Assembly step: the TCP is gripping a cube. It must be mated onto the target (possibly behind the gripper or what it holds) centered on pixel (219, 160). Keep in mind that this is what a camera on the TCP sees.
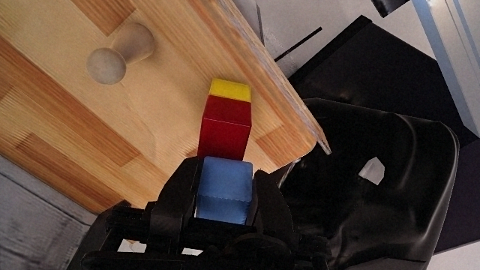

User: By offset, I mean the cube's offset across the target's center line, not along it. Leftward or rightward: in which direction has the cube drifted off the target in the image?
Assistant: Rightward

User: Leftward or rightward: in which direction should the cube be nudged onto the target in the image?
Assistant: Leftward

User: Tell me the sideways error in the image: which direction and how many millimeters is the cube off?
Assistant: Right, 5 mm

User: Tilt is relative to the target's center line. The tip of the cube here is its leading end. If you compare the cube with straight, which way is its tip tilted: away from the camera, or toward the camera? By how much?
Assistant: Toward the camera, 8 degrees

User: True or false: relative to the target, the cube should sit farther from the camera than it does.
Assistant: False

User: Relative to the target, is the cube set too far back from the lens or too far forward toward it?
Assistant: Too far back from the lens, 8 mm.
